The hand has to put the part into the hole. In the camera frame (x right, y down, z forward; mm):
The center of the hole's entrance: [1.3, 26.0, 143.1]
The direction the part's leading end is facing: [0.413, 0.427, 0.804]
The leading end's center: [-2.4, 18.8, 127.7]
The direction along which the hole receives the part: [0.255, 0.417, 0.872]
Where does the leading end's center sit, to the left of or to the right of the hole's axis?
right

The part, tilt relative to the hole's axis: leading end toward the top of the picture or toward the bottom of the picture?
down

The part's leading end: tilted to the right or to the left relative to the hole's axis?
right
